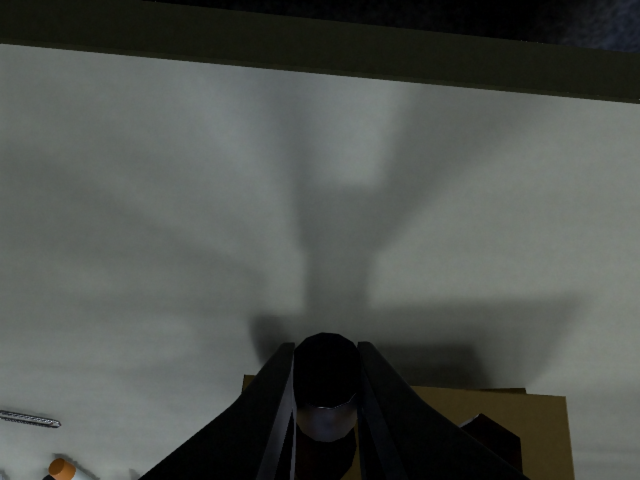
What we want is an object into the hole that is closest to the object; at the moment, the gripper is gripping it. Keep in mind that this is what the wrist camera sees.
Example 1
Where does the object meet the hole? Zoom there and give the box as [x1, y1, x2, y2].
[260, 240, 500, 480]
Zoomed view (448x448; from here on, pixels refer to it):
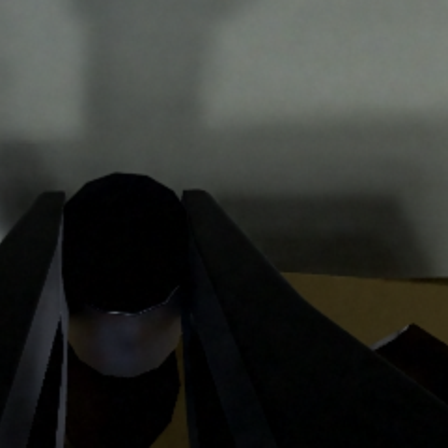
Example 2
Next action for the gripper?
Tilt the object's back end 6.5° left, pivoting on its leading end. Shift the object 3.3 mm left and 9.0 mm down in the image. Then guide it straight in.
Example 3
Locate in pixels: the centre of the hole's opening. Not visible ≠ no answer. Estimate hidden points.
[103, 378]
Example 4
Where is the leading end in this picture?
[123, 312]
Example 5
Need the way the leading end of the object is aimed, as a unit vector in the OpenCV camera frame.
[0.01, 0.47, 0.88]
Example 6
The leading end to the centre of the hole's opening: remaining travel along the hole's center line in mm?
Can't tell exactly when looking along the axis: about 0 to 7 mm. A look from the side would help.
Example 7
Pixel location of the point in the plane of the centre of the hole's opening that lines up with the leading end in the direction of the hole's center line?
[124, 315]
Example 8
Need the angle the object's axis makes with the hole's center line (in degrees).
6.8
